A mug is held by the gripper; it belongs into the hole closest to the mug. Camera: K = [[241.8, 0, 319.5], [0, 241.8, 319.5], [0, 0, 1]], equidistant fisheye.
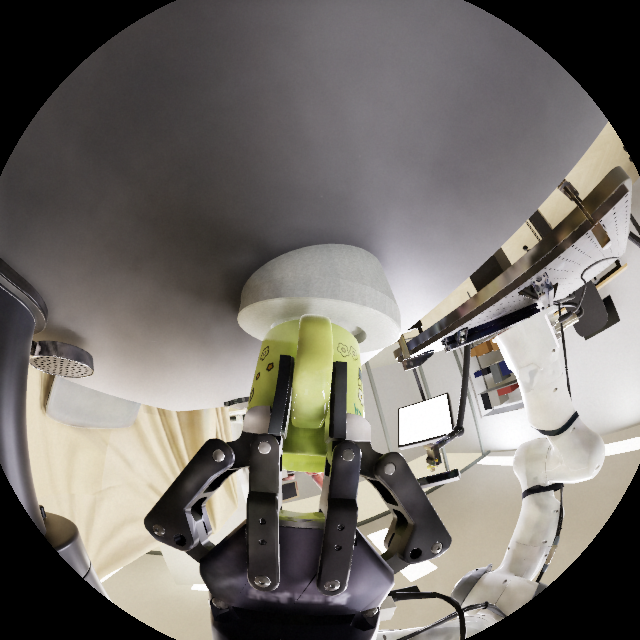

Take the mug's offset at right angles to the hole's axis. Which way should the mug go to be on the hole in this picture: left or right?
right

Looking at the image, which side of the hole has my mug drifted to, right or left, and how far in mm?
Left, 5.5 mm

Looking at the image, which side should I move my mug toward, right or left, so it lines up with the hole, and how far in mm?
Right, 5.5 mm

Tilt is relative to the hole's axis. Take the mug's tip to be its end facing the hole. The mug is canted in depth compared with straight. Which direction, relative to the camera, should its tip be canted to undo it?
Toward the camera

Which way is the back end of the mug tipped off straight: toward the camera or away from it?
The back end is tipped toward the camera.

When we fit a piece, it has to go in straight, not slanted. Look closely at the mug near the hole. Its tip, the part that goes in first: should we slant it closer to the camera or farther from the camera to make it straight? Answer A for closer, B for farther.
A
